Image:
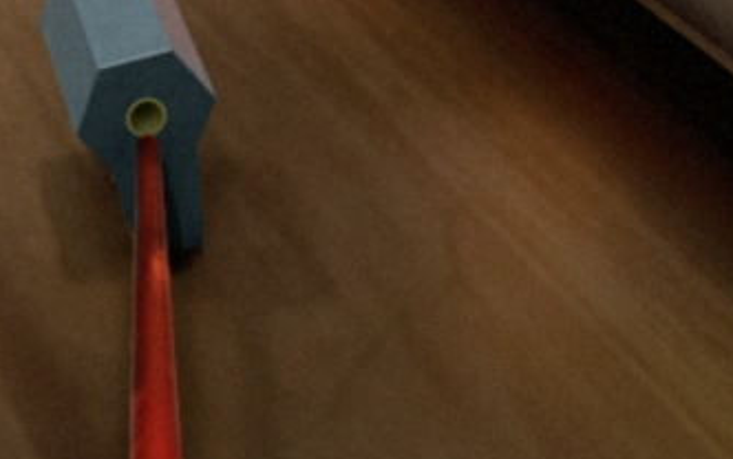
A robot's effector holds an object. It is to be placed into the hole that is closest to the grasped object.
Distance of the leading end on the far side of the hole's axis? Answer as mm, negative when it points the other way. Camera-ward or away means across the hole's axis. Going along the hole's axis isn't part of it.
2.4
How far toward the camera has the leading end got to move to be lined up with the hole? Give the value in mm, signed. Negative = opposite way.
2.4
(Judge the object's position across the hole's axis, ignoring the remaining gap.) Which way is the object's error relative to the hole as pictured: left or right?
Left
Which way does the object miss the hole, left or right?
left
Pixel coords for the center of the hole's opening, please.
(146, 117)
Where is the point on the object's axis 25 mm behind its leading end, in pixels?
(148, 248)
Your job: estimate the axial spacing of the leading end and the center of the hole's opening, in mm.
2.1 mm
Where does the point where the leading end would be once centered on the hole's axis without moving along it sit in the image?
(149, 125)
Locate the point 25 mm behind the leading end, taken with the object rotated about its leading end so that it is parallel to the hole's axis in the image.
(185, 244)
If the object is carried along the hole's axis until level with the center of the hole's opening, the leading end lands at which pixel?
(145, 134)
